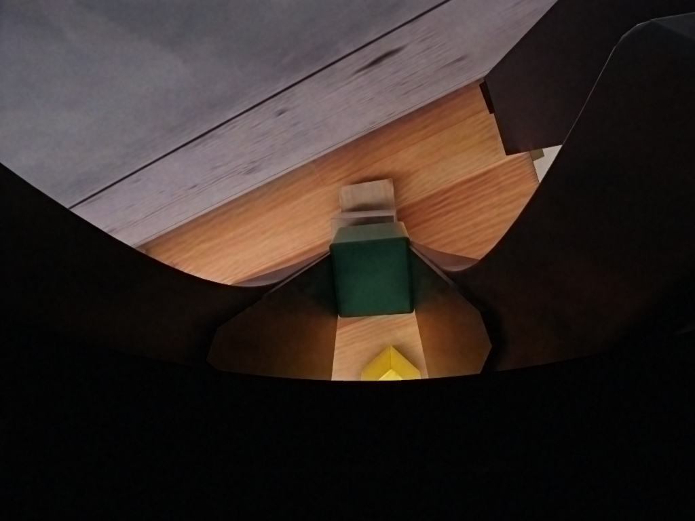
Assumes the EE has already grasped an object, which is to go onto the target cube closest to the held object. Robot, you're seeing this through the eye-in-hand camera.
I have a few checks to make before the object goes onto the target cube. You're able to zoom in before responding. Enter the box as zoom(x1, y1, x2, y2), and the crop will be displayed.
zoom(280, 200, 460, 380)
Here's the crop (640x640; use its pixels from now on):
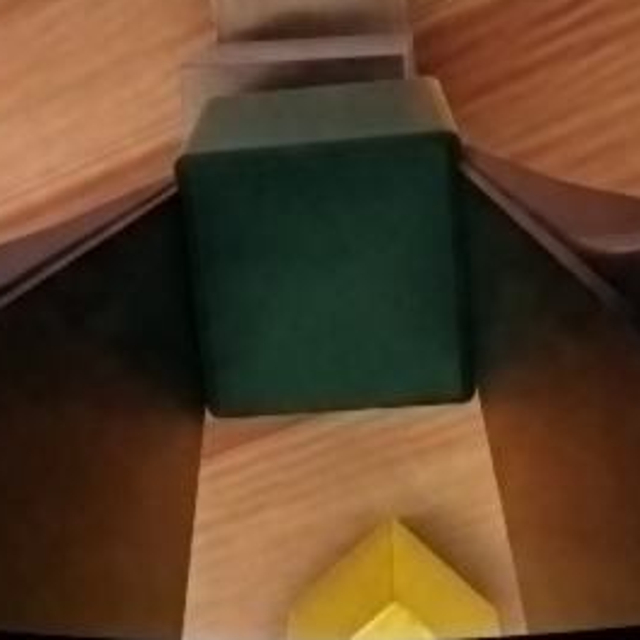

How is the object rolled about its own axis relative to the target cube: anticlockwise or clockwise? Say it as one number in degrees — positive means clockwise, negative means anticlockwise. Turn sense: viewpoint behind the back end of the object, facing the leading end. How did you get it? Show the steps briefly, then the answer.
Across its leading end, its midline runs from (217, 210) to (446, 190)
Matched to the target cube, that would run from (216, 205) to (446, 195)
So it's rolled about 2° anticlockwise
Answer: -2

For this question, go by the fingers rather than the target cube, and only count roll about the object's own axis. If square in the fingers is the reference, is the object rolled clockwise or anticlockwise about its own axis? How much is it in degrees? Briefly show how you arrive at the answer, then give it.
Across its leading end, its midline runs from (217, 210) to (446, 190)
Square in the fingers, that would run from (217, 210) to (446, 189)
So it's rolled about 0°
Answer: 0°

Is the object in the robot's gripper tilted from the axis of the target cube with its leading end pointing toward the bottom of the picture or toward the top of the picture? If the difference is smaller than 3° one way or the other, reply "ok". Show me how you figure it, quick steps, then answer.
Leading end at (330, 200)
20 mm back along its center line: (328, 257)
If it were straight, that would be at (323, 242)
The difference has a component of 15.3 px toward the bottom of the picture
At about 8.96 px/mm, that's 15.3 / 8.96 = 1.7 mm
Its back end leans asin(1.7 / 20) = 5° that way, so its leading end points toward the top of the picture
Answer: up

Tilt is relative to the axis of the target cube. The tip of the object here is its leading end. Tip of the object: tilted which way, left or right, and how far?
2° to the left

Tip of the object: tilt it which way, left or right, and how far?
2° to the right

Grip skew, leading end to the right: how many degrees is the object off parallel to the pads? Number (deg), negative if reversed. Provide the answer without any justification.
0

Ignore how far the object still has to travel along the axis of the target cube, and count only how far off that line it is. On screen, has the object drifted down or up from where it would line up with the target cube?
Down

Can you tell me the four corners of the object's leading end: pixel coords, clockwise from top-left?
(202, 95), (439, 72), (453, 300), (231, 317)

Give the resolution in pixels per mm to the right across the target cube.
7.8

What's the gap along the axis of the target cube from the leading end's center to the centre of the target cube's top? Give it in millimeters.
Hard to tell when looking along the axis: about 0 to 10 mm. A side view would settle it.

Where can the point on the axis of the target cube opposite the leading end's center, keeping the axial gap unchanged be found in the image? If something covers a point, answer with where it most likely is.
(293, 183)

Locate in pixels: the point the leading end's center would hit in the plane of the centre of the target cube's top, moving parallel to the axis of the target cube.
(331, 193)
